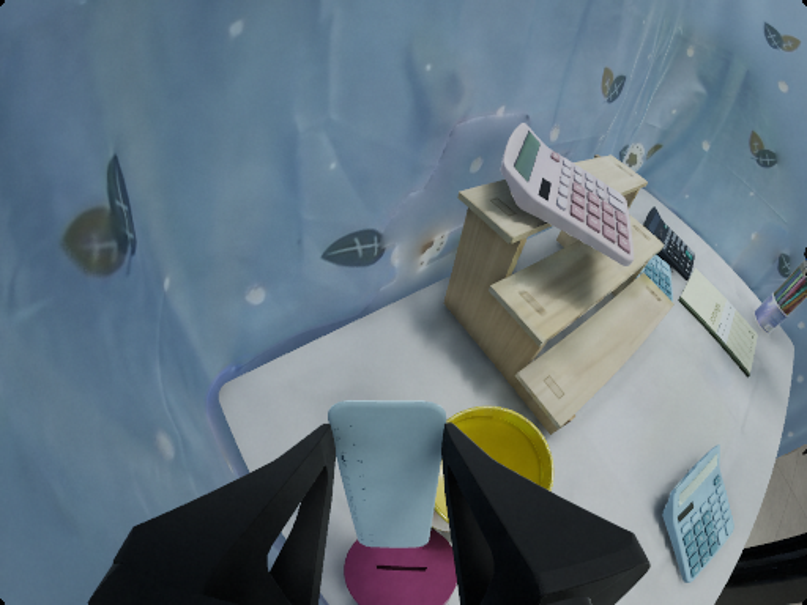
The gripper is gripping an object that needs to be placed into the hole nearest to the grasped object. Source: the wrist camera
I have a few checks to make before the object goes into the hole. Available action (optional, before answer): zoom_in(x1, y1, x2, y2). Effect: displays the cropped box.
zoom_in(270, 335, 540, 605)
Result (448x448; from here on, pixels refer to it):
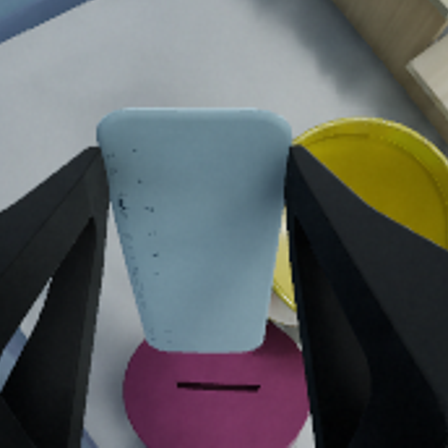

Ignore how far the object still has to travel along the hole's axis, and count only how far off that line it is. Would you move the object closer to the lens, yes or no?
No

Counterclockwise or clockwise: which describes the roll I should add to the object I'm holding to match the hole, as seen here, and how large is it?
Clockwise, 4°.

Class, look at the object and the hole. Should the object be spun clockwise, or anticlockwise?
clockwise

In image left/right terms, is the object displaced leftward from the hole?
Yes

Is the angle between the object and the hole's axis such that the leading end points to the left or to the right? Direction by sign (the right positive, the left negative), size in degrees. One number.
-1
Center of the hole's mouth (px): [217, 387]
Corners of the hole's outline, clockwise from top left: [175, 381], [260, 385], [259, 392], [174, 388]
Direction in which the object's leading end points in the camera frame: [0.00, 0.88, 0.48]
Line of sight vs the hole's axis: 17°

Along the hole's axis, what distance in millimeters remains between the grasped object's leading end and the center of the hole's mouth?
Can't tell exactly from this far: about 81 to 111 mm. A closer look would settle it.
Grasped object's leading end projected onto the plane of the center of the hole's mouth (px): [213, 413]
